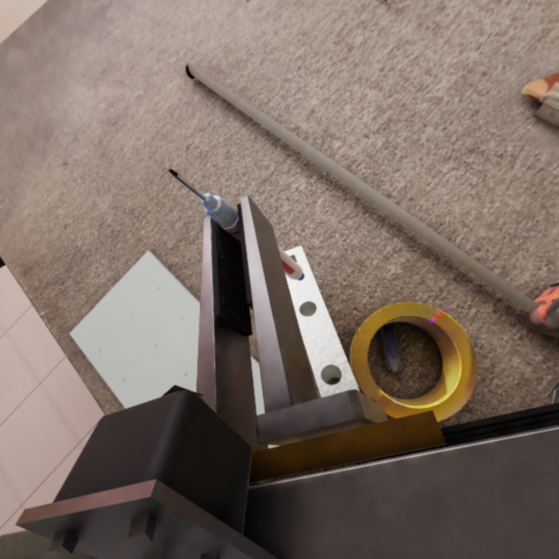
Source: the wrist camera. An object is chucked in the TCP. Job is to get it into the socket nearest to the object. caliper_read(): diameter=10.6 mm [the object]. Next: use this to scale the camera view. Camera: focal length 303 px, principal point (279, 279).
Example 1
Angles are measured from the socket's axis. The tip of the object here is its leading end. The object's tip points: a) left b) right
b
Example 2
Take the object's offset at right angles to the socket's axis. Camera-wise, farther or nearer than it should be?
Farther
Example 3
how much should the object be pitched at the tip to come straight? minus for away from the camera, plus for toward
+16°
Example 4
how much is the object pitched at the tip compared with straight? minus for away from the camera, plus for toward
-16°
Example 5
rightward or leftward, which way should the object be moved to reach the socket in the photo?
leftward
